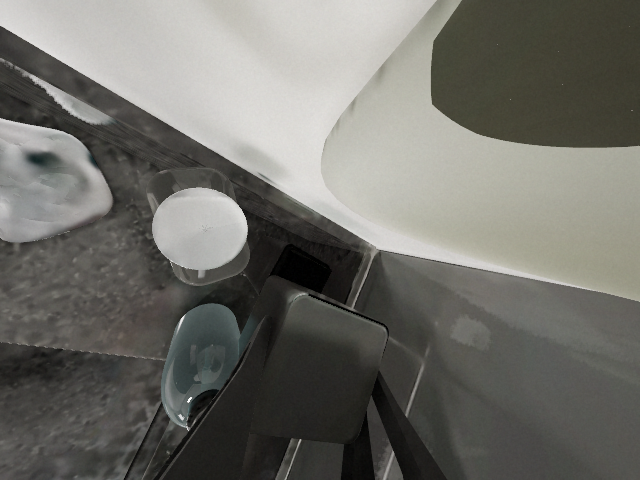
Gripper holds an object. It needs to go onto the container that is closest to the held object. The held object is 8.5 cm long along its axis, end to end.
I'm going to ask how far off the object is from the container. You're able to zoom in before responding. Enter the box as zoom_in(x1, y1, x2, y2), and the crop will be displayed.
zoom_in(150, 160, 420, 430)
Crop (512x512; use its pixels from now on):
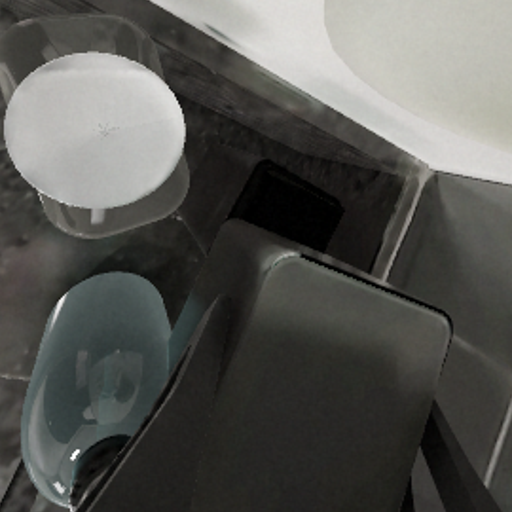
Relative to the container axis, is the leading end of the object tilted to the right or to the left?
right
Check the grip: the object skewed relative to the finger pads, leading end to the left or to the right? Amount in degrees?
left, 3.8 degrees
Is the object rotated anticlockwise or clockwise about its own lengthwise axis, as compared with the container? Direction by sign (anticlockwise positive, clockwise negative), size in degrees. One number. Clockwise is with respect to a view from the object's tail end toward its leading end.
3.5
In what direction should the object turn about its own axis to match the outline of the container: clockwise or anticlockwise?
clockwise
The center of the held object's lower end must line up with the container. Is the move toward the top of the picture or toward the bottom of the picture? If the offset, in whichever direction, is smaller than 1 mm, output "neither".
up
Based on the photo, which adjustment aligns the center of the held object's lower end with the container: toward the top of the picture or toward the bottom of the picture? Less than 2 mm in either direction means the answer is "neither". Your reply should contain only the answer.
up
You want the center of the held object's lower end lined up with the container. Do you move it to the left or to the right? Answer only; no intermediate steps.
right
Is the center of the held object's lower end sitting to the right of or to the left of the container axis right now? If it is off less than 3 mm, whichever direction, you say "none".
left
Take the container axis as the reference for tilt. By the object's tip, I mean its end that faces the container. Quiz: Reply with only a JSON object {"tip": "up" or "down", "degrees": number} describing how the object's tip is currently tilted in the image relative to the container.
{"tip": "down", "degrees": 9.4}
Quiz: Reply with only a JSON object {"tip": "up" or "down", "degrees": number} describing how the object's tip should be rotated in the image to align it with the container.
{"tip": "up", "degrees": 9.4}
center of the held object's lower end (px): (261, 304)
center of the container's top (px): (286, 233)
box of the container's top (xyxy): [214, 163, 346, 297]
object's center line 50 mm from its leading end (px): (295, 347)
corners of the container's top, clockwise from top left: (270, 163), (346, 208), (301, 297), (214, 263)
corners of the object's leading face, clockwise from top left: (226, 213), (343, 261), (294, 390), (160, 355)
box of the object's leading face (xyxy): [160, 213, 343, 390]
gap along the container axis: 30 mm
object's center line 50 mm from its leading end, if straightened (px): (309, 365)
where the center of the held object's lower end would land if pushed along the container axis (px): (242, 279)
